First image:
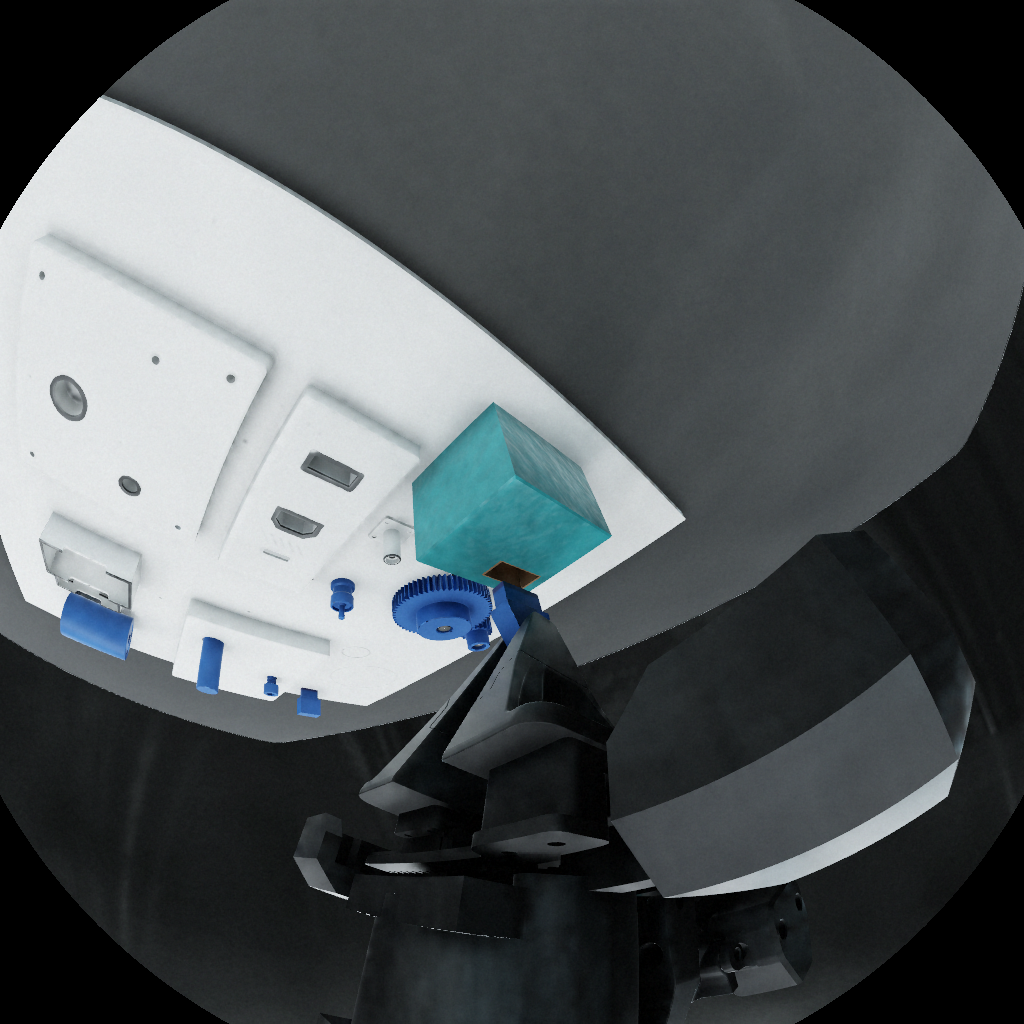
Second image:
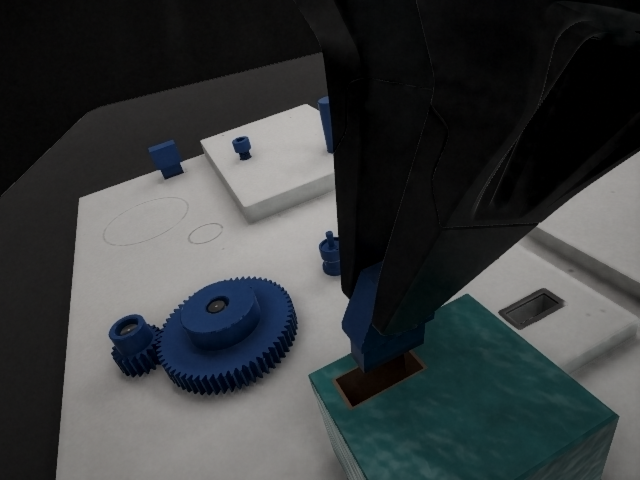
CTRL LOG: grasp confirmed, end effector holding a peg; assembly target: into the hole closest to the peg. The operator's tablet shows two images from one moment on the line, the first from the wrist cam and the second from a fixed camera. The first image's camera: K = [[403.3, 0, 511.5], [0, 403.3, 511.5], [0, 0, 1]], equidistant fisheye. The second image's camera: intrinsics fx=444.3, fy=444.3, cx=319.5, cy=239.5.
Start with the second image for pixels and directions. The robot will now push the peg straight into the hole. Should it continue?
No. Swing the peg's rear end 6.8 degrees left, pivoting on its leading end. Roll it 2.9 degrees clockwise, as seen from its rear end. Shift the peg 3 mm left and 1 mm away from the camera. Then push it straight in.
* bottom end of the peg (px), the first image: (515, 592)
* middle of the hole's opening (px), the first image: (512, 575)
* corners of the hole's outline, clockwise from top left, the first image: (484, 574), (502, 561), (539, 576), (521, 588)
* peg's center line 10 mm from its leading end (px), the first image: (520, 613)
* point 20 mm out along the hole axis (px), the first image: (522, 619)
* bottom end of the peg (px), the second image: (387, 349)
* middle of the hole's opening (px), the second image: (379, 373)
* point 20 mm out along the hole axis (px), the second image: (368, 322)
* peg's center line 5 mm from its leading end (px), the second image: (387, 336)
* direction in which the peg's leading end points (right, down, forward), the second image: [0.08, 0.80, 0.59]
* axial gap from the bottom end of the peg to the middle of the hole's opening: 10 mm
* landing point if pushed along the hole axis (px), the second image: (391, 373)
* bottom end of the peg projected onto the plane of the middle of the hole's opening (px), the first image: (510, 571)
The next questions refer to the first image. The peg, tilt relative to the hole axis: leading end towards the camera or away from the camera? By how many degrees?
away, 7.0 degrees
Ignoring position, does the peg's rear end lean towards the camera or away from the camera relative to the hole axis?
towards
